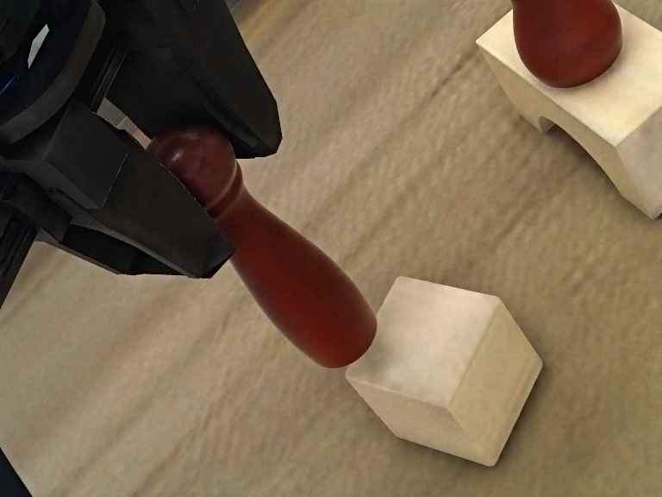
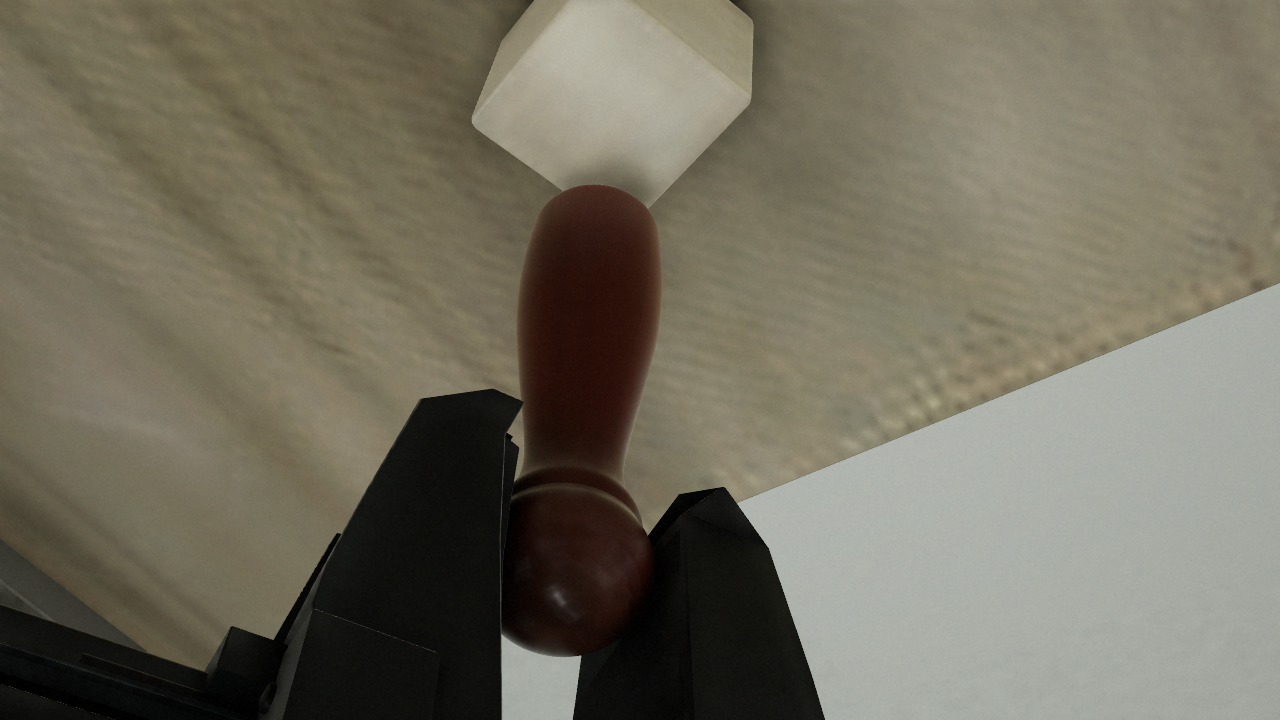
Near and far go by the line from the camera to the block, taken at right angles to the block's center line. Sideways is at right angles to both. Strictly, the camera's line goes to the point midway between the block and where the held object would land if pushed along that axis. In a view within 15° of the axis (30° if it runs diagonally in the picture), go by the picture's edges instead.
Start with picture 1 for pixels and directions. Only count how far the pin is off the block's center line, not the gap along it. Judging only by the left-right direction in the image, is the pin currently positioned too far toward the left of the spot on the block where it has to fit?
Yes
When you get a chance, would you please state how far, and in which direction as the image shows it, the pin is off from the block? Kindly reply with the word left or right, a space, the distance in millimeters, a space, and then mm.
left 13 mm
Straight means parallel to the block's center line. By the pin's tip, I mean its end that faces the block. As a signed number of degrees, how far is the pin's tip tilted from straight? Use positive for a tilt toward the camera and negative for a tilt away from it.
-2°
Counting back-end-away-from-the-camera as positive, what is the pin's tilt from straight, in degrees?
-2 degrees
